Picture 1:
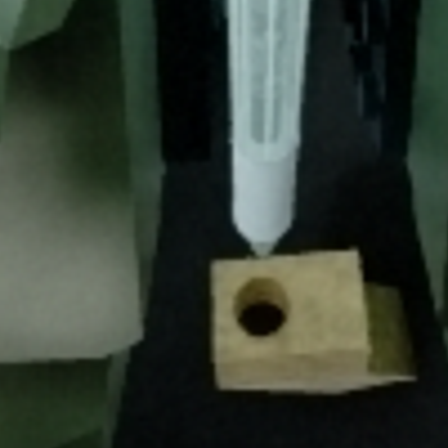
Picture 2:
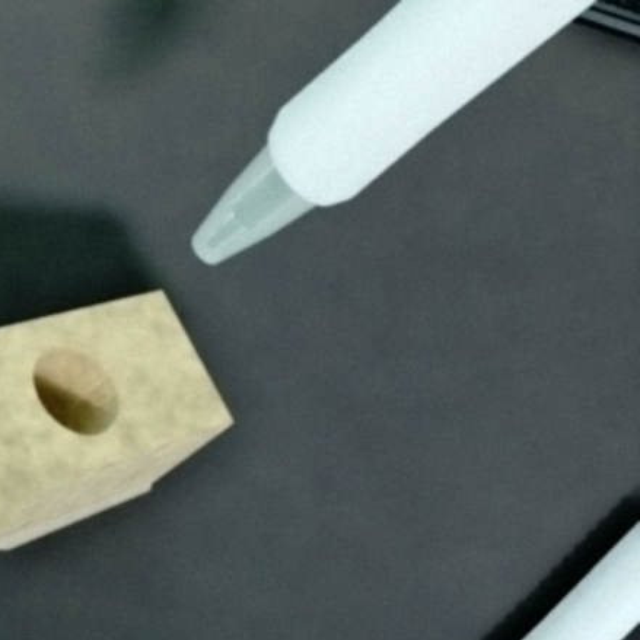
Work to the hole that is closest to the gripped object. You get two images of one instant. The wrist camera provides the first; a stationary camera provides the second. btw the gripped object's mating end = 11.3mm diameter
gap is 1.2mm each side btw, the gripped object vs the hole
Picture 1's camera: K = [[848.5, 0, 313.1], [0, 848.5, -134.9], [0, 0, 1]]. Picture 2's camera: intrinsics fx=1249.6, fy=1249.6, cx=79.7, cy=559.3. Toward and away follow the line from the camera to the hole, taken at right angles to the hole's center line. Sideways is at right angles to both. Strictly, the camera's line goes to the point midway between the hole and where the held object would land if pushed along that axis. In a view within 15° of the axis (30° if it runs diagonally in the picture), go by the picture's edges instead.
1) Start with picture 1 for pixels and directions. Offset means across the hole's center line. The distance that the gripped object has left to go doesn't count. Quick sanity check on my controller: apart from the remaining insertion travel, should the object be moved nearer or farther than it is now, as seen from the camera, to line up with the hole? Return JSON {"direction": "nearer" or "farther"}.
{"direction": "nearer"}

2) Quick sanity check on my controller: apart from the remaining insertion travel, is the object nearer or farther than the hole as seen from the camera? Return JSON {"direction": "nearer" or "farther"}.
{"direction": "farther"}

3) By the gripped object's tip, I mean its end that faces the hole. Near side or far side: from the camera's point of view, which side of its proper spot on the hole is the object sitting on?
Far side

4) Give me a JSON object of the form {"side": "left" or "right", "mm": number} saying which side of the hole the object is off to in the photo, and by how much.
{"side": "right", "mm": 1}

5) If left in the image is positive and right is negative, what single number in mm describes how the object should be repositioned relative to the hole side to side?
+1 mm

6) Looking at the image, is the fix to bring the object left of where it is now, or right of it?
The fix is to bring it left.

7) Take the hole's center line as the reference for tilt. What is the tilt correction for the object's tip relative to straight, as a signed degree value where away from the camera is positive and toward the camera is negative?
-2°
